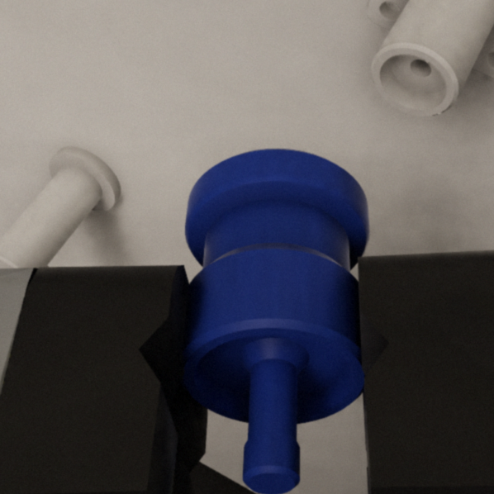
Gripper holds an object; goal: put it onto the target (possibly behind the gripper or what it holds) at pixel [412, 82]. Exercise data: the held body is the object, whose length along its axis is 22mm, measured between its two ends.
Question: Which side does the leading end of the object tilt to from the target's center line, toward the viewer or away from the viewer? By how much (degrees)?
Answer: Away, 8°
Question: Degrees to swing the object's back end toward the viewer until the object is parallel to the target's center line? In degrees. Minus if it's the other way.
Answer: -8
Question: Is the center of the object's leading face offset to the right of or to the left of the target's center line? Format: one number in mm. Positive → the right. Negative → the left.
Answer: -4
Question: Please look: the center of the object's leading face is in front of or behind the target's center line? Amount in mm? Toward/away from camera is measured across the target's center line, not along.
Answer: Behind, 2 mm
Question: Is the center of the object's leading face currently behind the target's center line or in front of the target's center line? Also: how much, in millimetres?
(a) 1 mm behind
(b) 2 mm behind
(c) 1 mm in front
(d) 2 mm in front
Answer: b
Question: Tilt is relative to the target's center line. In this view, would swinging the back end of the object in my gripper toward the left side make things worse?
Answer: No
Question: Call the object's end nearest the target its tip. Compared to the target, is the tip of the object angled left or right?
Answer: Left.
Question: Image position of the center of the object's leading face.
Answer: [277, 207]
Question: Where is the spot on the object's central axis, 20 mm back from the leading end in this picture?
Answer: [272, 446]
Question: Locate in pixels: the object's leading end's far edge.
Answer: [253, 260]
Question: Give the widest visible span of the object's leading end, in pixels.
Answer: 180 px
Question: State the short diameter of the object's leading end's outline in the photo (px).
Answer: 118 px
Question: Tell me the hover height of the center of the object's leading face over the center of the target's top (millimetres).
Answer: 18 mm
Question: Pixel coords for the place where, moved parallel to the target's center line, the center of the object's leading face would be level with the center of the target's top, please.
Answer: [363, 69]
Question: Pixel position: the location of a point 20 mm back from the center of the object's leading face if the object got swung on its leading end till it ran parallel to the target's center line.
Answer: [147, 419]
